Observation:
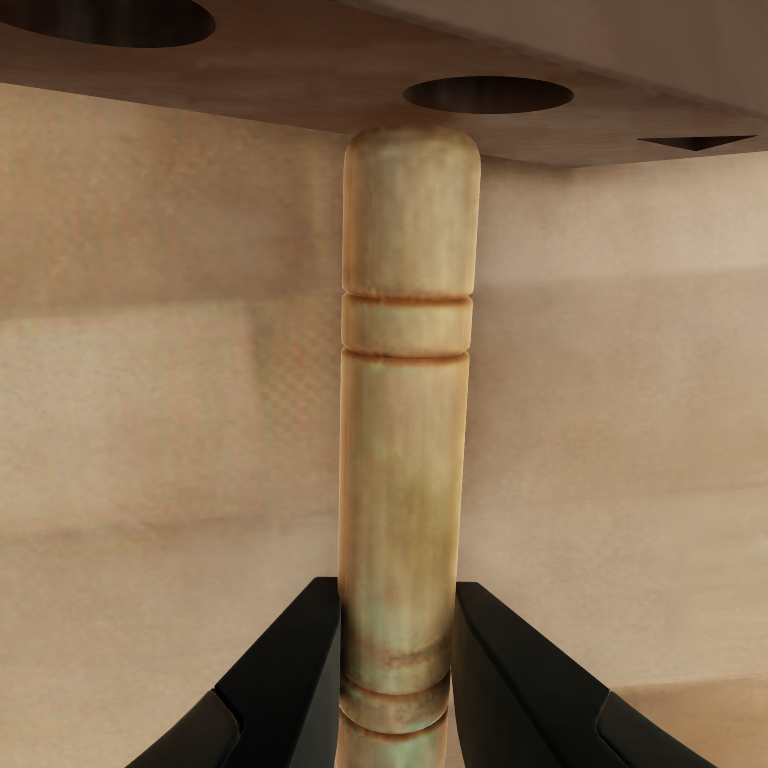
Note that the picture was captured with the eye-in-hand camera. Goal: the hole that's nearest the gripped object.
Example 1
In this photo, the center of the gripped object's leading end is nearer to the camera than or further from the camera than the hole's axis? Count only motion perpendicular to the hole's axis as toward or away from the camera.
further
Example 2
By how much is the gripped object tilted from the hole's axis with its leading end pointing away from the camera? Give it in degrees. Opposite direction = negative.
-2
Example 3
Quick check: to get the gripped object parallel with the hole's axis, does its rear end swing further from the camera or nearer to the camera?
nearer
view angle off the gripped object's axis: 82°
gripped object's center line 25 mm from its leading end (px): (406, 328)
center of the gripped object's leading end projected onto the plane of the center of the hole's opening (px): (413, 113)
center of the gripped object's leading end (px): (412, 128)
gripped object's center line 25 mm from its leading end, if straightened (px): (403, 329)
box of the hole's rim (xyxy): [402, 76, 574, 114]
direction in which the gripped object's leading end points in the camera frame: [0.02, -0.97, -0.23]
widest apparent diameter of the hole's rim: 172 px
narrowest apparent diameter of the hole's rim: 38 px
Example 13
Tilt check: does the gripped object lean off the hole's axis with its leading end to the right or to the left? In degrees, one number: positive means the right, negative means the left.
-1
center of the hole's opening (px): (486, 97)
